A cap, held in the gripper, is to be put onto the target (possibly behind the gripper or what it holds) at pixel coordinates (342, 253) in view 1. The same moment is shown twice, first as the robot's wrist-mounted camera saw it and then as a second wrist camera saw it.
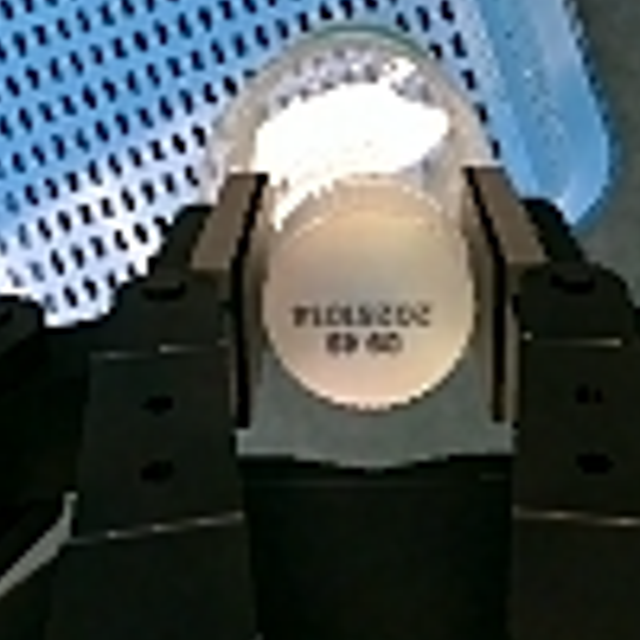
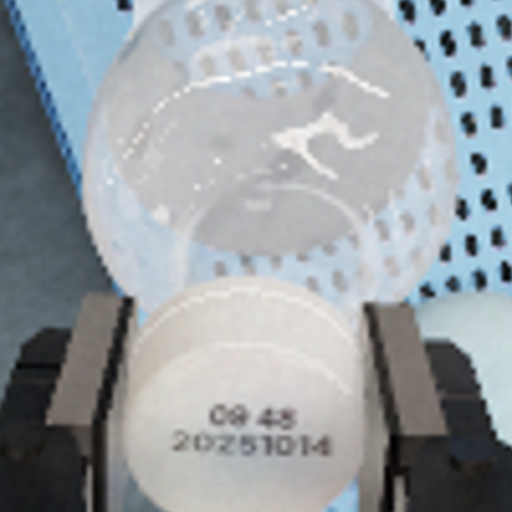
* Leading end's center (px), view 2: (245, 377)
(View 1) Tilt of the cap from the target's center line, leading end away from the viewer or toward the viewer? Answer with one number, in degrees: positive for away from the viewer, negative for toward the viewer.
-3
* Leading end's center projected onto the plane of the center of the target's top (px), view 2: (245, 337)
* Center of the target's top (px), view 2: (277, 339)
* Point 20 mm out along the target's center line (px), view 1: (337, 295)
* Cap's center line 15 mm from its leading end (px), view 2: (244, 448)
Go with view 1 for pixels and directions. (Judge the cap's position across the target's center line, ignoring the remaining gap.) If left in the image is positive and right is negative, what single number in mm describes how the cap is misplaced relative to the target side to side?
-4.2 mm
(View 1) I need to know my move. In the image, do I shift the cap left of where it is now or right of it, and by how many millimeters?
Left of it, 4.2 mm
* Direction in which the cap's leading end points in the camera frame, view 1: [0.00, -0.15, 0.99]
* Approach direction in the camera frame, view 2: [0.07, -0.36, 0.93]
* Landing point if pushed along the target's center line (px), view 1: (368, 254)
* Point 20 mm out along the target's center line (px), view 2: (280, 435)
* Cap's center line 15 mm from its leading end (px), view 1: (369, 310)
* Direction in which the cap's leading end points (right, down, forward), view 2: [0.08, -0.32, 0.94]
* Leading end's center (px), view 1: (368, 271)
